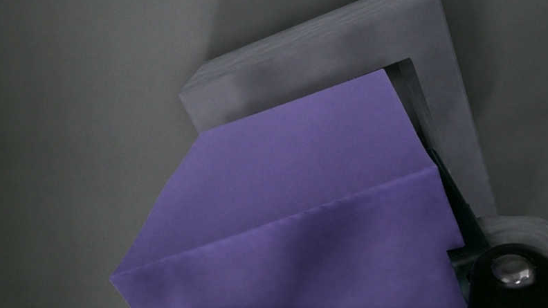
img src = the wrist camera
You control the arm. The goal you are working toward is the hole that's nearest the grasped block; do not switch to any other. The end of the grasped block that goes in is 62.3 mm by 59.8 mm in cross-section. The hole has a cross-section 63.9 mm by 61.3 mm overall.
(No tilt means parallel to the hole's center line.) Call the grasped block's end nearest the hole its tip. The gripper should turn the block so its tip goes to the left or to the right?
So the tip goes to the left.
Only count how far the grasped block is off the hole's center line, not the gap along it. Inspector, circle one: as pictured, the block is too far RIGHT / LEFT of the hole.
Left
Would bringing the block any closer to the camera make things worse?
Yes
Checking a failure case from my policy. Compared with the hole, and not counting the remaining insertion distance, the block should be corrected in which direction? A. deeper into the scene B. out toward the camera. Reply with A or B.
A
